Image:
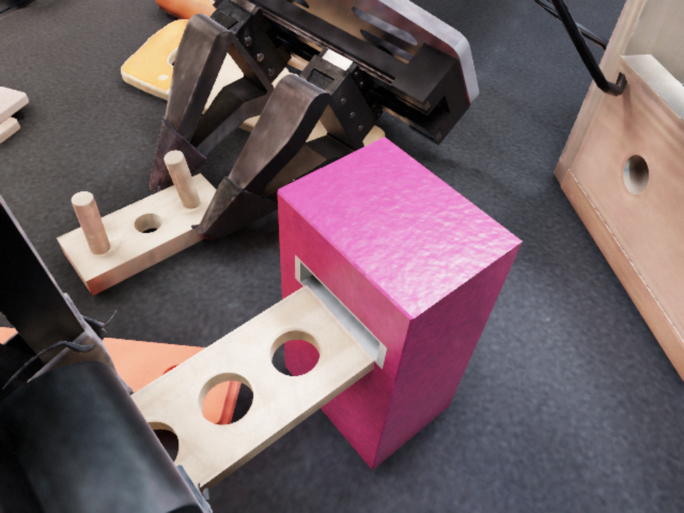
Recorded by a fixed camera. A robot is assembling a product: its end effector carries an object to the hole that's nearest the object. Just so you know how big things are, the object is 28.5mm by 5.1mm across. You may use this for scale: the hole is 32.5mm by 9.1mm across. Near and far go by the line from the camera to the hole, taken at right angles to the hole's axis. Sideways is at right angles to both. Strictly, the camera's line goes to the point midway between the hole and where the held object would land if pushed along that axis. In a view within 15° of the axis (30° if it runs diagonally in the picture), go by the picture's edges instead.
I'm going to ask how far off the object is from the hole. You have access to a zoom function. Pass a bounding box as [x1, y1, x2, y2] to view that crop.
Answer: [80, 143, 450, 513]
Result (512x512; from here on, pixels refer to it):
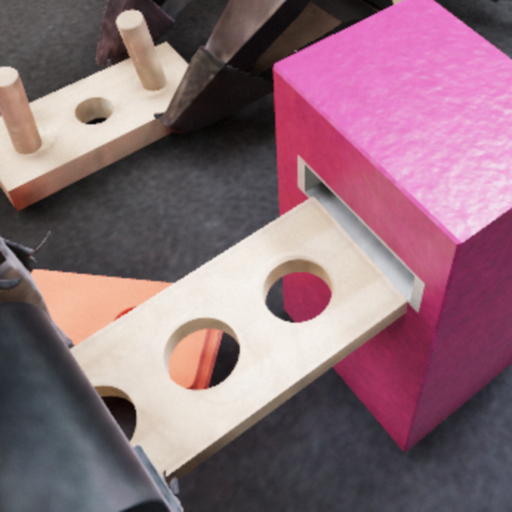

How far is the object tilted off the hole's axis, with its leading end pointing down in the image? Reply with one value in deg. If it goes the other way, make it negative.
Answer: -0.7

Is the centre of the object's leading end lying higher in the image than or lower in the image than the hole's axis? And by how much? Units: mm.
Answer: lower, 4 mm

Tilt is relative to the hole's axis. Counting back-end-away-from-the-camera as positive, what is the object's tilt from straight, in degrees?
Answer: 5.2 degrees

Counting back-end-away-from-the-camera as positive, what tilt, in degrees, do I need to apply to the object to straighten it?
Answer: -5.2 degrees

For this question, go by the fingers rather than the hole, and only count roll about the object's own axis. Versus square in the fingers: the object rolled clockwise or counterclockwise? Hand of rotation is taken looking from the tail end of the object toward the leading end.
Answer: clockwise
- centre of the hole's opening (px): (355, 231)
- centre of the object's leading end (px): (359, 251)
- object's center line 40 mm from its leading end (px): (174, 377)
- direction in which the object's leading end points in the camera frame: [0.79, -0.49, 0.36]
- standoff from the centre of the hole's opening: 2 mm
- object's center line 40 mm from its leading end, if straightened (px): (174, 374)
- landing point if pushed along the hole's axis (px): (367, 246)
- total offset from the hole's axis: 4 mm
